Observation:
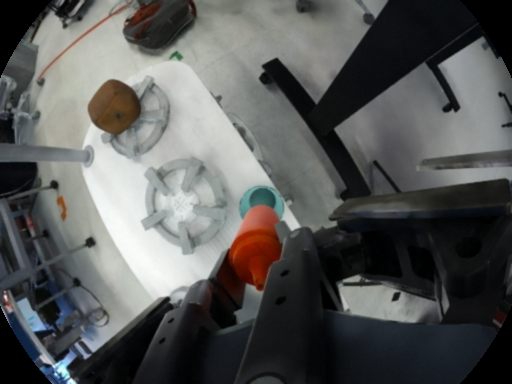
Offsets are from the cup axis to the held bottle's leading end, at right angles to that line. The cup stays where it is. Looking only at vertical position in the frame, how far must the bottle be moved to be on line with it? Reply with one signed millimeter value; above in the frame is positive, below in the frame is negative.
+11.0 mm
